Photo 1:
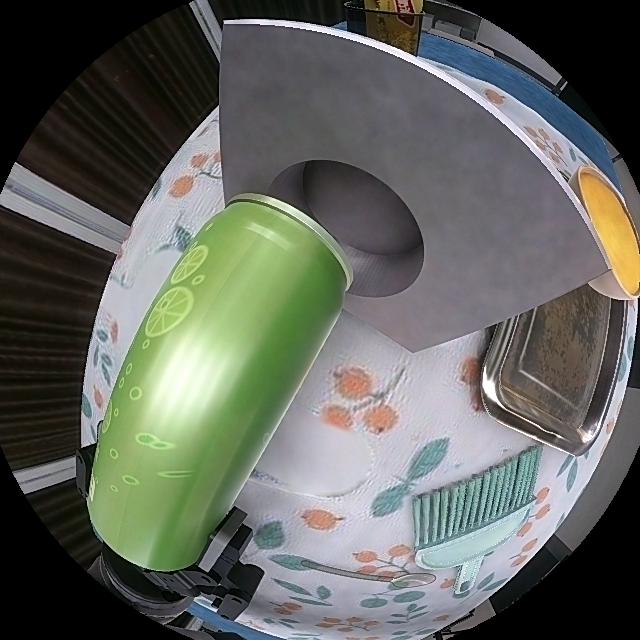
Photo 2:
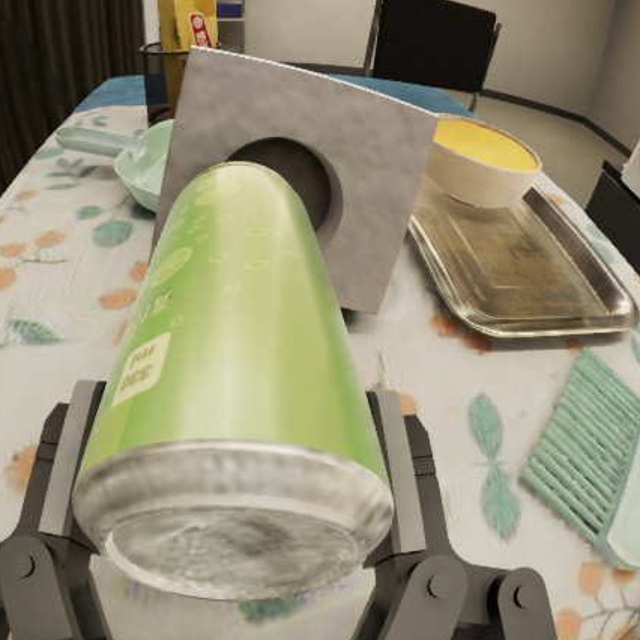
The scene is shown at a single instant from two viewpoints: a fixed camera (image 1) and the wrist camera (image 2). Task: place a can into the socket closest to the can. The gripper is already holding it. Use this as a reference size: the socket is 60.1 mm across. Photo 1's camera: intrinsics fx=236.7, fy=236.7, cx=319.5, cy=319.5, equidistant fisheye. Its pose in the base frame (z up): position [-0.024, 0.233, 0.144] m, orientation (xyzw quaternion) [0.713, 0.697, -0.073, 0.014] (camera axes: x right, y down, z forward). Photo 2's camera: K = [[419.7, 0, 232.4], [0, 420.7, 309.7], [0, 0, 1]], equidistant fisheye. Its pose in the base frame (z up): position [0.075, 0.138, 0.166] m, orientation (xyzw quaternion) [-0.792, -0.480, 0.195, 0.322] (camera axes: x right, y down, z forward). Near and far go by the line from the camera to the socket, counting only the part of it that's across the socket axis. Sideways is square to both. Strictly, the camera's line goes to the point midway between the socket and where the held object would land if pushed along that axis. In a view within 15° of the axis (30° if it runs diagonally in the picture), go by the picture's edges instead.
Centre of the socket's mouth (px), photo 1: (337, 240)
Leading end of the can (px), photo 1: (286, 247)
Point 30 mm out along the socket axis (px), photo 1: (291, 307)
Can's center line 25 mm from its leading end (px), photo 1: (249, 303)
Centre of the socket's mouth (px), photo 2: (277, 204)
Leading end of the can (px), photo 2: (239, 222)
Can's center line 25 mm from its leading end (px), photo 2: (237, 248)
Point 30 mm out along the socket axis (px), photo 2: (284, 217)
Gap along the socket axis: 6.1 mm
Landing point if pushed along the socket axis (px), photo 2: (238, 220)
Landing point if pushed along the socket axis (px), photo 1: (295, 237)

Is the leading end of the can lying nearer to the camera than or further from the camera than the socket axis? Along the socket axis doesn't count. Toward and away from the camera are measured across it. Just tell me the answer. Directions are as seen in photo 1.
Further

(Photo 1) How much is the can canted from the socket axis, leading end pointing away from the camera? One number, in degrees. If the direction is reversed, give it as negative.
-10.0
